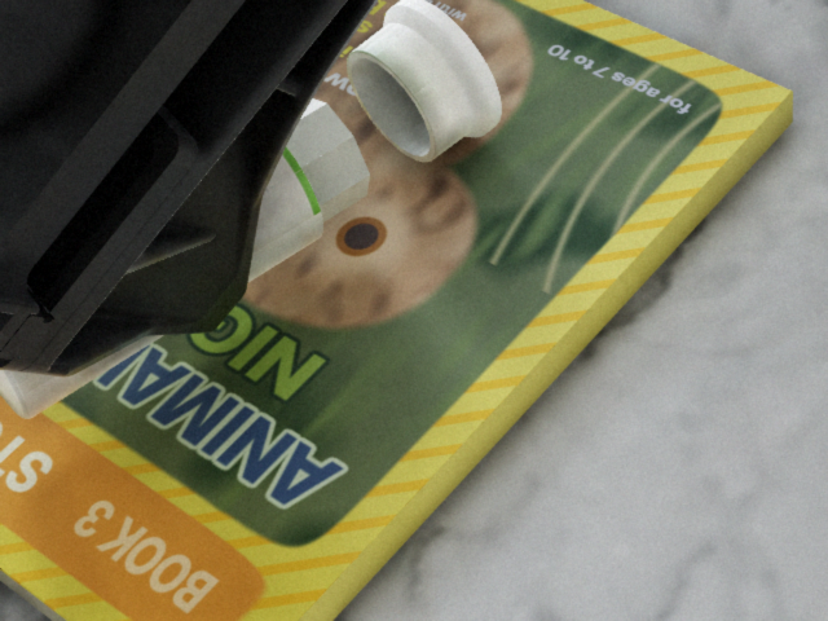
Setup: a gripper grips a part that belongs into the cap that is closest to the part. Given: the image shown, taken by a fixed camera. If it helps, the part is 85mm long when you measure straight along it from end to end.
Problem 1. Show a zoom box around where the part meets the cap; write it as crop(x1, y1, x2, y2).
crop(220, 0, 470, 250)
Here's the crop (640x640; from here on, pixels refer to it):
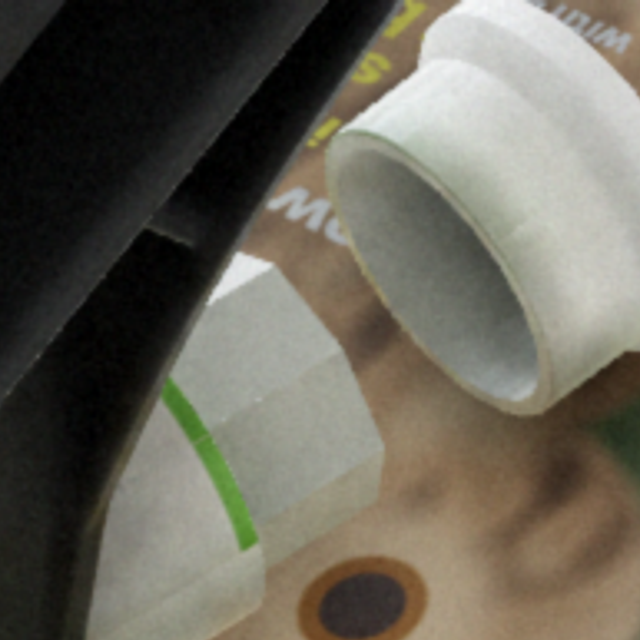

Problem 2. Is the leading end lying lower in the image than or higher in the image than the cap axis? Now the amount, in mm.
higher, 0.2 mm

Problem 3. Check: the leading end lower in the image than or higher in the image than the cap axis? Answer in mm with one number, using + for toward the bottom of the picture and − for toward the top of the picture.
-0.2

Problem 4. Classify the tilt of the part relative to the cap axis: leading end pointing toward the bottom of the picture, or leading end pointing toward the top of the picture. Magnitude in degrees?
down, 5 degrees

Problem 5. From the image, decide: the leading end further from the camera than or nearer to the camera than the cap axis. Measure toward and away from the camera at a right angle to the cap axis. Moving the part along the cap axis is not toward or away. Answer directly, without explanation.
nearer

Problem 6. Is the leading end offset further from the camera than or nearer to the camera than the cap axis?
nearer
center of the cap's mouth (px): (436, 275)
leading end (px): (301, 374)
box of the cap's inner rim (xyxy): [336, 148, 538, 400]
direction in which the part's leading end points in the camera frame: [0.79, -0.52, 0.32]
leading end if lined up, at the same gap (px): (288, 387)
